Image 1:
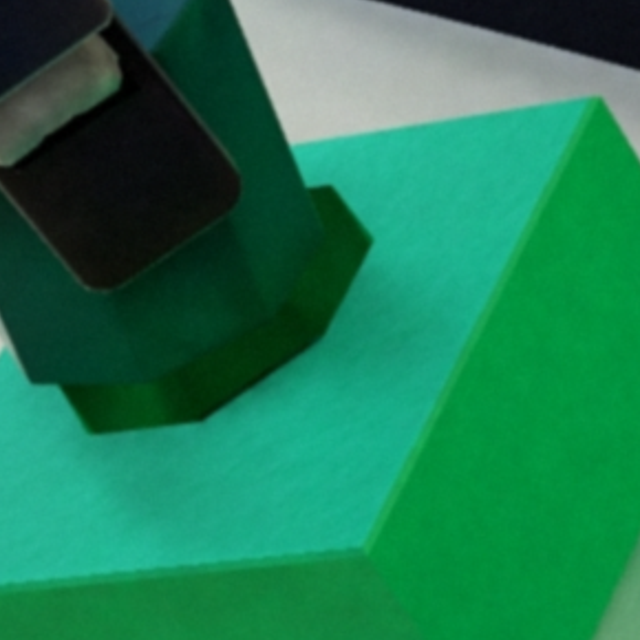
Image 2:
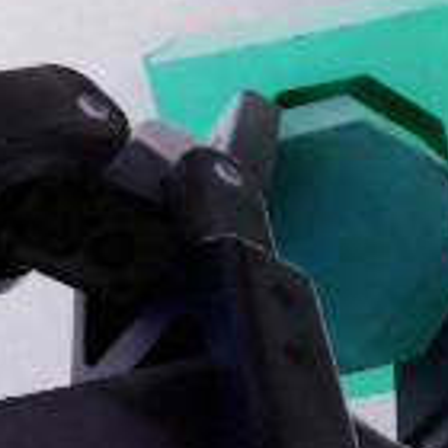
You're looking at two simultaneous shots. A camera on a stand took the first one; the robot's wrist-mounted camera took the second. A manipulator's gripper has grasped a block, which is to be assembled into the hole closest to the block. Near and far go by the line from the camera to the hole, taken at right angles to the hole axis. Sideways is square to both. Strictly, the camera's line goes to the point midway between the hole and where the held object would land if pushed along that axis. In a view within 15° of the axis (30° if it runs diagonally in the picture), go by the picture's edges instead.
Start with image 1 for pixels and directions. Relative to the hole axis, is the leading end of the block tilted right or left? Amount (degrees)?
left, 10°
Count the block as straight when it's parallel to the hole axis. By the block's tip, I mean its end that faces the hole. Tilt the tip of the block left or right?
Right
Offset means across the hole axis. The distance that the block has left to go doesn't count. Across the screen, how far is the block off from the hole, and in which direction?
3 mm to the left
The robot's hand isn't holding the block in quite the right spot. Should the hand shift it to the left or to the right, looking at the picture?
It should shift it to the right.
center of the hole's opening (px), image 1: (211, 308)
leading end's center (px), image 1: (158, 283)
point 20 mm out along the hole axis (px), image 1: (127, 185)
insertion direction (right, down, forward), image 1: [0.47, 0.72, 0.51]
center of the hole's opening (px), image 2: (345, 185)
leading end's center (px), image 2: (327, 206)
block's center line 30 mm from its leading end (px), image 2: (337, 241)
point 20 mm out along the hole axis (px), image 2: (339, 218)
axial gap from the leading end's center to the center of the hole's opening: 6 mm
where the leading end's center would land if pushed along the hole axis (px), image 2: (329, 196)
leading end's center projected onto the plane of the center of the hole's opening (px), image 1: (184, 320)
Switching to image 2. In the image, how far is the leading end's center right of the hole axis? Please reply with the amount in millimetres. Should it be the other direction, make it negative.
-3
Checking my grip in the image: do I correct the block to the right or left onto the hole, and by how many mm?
Right, 3 mm
